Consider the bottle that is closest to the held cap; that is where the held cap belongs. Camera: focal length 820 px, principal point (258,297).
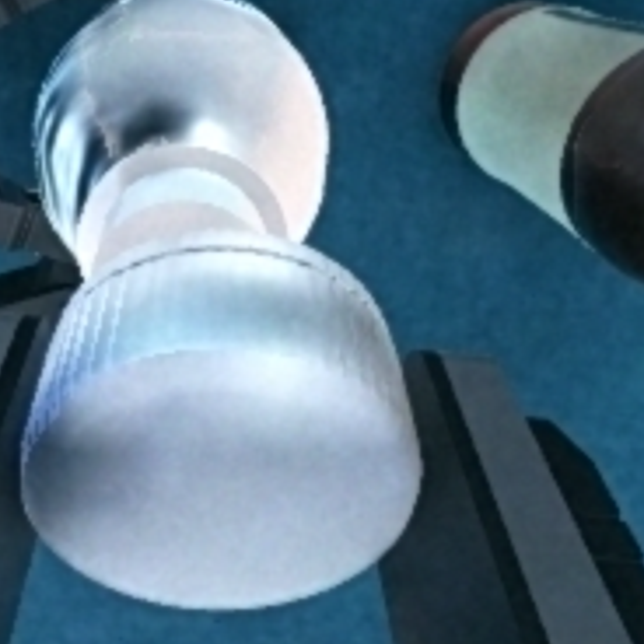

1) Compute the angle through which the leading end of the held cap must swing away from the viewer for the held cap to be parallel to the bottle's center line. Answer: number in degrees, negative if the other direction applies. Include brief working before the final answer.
Leading end at (223,364)
10 mm back along its center line: (222,443)
If it were straight, that would be at (229,419)
The difference has a component of 26.1 px away from the viewer
At about 9.81 px/mm, that's 26.1 / 9.81 = 2.7 mm
Its back end leans asin(2.7 / 10) = 16° that way, so its leading end points toward the viewer
Answer: 16
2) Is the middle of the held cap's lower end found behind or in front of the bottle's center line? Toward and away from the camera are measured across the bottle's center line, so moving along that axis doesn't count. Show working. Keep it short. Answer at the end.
Leading end at (223,364), bottle at (184,291)
Gap along the axis ≈ 31.1 mm
Pushed straight on, it lands at (213,252)
Its miss has a component of 36.7 px toward the viewer
Scale that way ≈ 7.0 px/mm
Offset = 36.7 / 7.0 = 5.2 mm
Answer: In front
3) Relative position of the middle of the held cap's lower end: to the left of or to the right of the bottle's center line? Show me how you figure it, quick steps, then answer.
Leading end at (223,364), bottle at (184,291)
Gap along the axis ≈ 31.1 mm
Pushed straight on, it lands at (213,252)
Its miss has a component of 30.7 px to the right
Scale that way ≈ 7.55 px/mm
Offset = 30.7 / 7.55 = 4.1 mm
Answer: Right
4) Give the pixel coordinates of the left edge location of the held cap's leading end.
(56,365)
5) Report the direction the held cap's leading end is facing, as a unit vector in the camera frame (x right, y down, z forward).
[-0.02, -0.63, 0.78]
